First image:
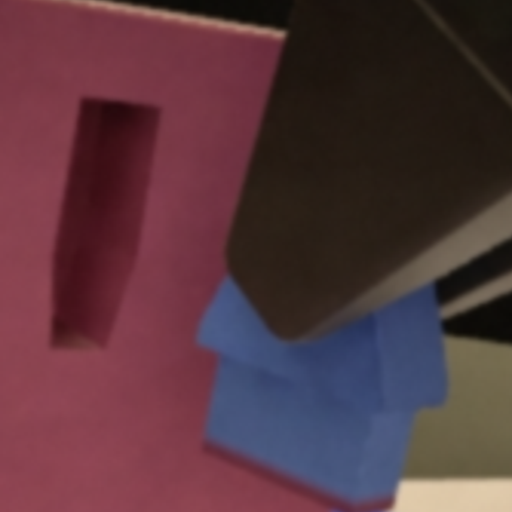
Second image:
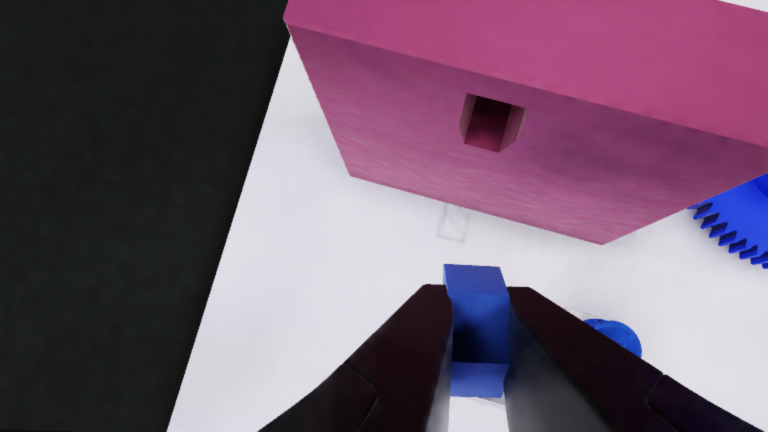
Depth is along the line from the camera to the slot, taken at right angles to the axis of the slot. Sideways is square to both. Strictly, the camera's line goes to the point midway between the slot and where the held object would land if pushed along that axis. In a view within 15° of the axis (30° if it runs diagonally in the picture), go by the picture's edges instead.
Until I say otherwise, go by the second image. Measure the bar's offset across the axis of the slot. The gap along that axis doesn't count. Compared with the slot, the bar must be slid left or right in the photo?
Left
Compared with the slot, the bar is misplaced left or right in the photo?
Right
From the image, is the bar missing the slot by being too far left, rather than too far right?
No
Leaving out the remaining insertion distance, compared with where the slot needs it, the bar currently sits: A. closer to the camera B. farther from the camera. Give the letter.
B
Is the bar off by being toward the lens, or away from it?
Away from the lens, 2.7 mm.
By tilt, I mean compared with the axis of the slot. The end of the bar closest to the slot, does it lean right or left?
It leans left.
